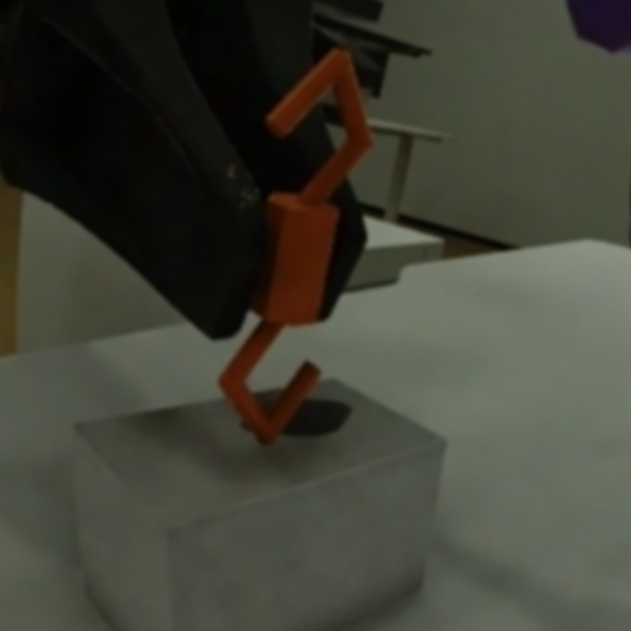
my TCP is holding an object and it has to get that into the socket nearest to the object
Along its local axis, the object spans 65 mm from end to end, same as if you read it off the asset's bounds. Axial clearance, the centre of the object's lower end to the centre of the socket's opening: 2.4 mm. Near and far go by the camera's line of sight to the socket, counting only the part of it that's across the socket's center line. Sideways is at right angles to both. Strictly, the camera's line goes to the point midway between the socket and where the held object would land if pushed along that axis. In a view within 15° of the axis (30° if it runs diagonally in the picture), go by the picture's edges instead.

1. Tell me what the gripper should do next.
Swing the object's top 2.1° left and 2.6° to the far side, pivoting on its bottom. Move the object 5.7 mm right and 17.8 mm to the far side. Then guide it straight in.

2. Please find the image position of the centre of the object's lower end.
x=264, y=442

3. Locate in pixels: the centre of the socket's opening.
x=298, y=416

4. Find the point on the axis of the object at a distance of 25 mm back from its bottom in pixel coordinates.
x=285, y=304

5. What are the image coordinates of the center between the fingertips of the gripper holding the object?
x=290, y=281

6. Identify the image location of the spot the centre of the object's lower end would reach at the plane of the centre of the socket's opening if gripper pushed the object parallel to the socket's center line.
x=263, y=455

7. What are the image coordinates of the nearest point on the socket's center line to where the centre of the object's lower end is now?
x=299, y=405

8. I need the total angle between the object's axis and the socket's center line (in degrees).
3.3
